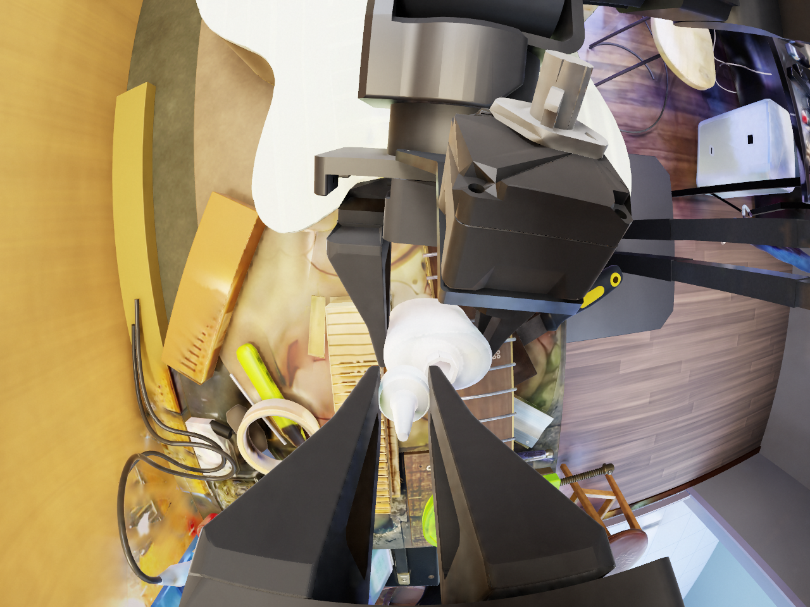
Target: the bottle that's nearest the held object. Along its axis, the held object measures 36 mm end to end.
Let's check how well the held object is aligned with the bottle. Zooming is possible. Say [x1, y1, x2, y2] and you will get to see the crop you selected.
[340, 290, 540, 490]
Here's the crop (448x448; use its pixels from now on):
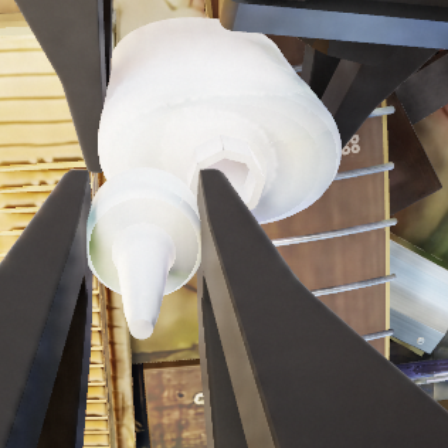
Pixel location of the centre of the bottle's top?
(227, 185)
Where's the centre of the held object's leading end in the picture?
(144, 221)
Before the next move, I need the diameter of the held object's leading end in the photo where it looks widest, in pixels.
112
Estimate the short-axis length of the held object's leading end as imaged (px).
104
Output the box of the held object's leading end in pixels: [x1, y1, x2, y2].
[88, 167, 200, 272]
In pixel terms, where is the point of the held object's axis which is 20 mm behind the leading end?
(143, 273)
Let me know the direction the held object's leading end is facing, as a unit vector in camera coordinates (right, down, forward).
[0.01, -0.09, 1.00]
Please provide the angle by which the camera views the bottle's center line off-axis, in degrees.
22
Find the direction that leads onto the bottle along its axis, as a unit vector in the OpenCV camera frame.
[0.00, -0.17, 0.98]
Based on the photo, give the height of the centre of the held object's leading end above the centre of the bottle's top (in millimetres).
13
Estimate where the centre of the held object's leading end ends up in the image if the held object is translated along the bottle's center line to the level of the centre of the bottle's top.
(144, 189)
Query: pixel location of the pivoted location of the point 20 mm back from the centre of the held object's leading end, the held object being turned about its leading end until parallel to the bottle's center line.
(143, 285)
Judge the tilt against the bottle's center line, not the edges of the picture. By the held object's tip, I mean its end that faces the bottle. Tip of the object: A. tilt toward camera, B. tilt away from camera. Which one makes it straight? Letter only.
A
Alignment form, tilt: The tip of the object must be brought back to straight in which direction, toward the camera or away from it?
The tip must be brought back 5° toward the camera.
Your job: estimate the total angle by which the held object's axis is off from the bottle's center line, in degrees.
5
